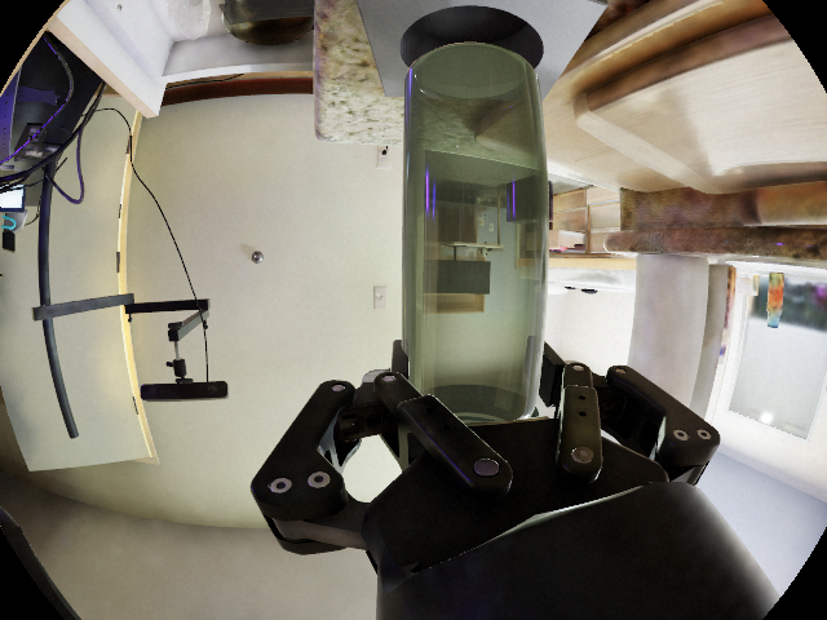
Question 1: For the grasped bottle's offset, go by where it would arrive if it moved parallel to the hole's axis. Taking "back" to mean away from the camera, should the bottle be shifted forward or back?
forward
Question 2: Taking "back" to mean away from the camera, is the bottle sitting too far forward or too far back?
too far back
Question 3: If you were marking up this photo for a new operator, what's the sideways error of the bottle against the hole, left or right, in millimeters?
Left, 1.0 mm
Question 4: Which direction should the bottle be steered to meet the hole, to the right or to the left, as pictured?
It should be steered to the right.
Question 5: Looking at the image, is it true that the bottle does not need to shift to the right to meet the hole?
No
